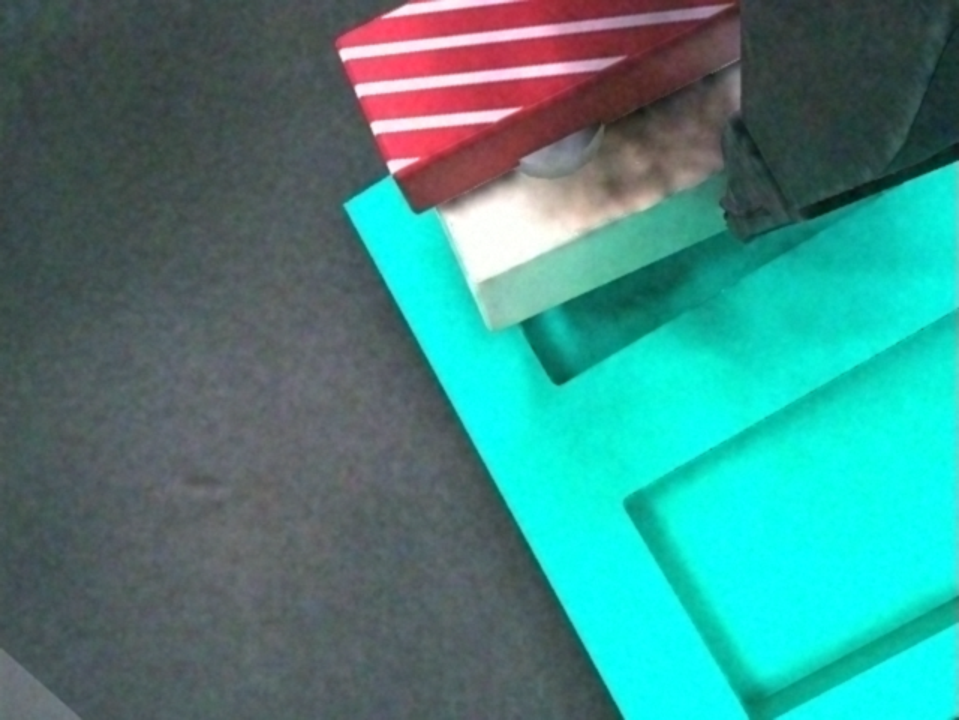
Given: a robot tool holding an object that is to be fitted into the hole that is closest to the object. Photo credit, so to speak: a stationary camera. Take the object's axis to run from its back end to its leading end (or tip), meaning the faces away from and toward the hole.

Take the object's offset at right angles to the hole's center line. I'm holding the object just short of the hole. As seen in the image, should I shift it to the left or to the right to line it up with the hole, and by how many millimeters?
To the right, 4.3 mm
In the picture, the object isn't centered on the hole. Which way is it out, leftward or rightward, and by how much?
Leftward, 4.3 mm
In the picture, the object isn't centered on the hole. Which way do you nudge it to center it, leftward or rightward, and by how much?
Rightward, 4.3 mm
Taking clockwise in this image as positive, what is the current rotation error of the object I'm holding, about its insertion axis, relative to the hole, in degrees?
+5.7°
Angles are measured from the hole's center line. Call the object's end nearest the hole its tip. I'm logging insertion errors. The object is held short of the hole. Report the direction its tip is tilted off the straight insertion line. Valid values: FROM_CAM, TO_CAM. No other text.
TO_CAM
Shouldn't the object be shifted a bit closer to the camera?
Yes
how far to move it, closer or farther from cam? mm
closer, 0.9 mm
